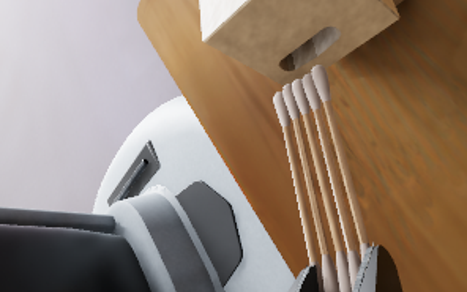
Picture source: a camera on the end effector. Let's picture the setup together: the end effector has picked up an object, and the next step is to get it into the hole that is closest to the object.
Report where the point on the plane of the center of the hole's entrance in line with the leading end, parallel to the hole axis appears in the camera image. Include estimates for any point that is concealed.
(291, 50)
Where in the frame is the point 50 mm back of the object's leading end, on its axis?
(334, 230)
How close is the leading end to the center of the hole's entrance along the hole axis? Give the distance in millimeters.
13 mm
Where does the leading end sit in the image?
(298, 78)
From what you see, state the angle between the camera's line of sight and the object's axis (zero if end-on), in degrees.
56.7°
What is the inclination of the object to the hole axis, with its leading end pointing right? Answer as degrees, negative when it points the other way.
-0.2
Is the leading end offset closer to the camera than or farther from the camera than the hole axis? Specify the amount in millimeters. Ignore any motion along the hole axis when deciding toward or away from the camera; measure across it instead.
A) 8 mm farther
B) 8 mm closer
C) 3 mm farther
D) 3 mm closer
D
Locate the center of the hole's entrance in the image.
(309, 50)
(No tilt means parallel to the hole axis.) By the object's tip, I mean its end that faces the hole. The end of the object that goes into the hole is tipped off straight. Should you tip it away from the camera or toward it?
away
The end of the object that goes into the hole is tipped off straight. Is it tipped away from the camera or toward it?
toward
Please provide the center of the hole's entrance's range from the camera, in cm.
15.0 cm
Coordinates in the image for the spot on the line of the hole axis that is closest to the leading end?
(317, 78)
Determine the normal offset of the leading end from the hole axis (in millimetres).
6 mm
